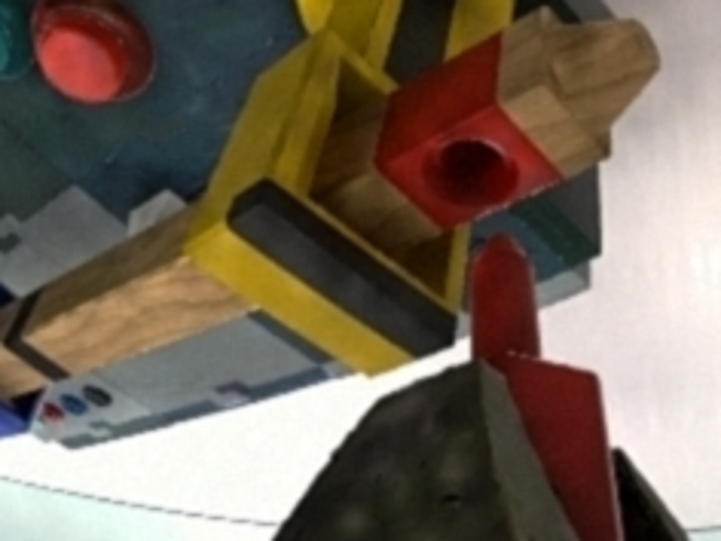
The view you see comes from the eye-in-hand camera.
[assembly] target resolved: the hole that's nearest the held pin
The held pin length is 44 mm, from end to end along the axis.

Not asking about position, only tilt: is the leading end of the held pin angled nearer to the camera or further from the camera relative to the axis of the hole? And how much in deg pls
5.1° further
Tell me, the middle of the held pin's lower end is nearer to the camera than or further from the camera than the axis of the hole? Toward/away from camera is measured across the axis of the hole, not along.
Nearer
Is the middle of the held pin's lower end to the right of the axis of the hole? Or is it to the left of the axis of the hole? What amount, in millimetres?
4.5 mm right
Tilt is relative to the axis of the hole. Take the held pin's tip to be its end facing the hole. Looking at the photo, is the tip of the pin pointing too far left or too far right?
It's pointing too far left.
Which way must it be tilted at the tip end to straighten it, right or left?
right
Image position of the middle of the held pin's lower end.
(500, 241)
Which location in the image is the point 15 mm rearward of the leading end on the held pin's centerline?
(505, 346)
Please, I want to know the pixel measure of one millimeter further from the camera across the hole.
5.4
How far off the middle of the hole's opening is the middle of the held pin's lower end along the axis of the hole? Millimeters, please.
14.5 mm
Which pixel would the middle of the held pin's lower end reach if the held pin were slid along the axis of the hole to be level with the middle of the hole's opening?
(507, 153)
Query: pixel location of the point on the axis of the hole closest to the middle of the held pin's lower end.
(458, 261)
